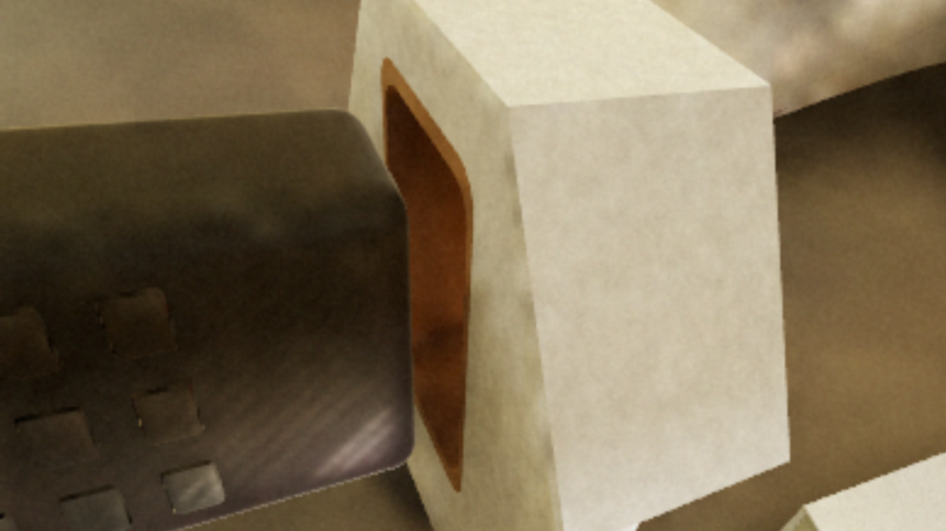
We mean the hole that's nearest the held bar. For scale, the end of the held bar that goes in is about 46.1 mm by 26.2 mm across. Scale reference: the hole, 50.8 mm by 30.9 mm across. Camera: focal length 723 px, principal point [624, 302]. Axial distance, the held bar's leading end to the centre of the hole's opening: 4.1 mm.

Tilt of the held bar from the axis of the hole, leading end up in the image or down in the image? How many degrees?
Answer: Down, 1 degree
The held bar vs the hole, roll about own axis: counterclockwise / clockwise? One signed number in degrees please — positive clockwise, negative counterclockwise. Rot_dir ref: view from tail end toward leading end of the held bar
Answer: -1
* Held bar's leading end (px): [393, 294]
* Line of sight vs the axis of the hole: 77 degrees
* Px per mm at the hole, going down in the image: 7.1
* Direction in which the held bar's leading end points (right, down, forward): [0.87, -0.19, 0.46]
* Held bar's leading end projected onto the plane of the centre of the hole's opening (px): [422, 288]
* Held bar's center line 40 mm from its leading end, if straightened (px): [30, 365]
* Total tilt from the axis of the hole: 2 degrees
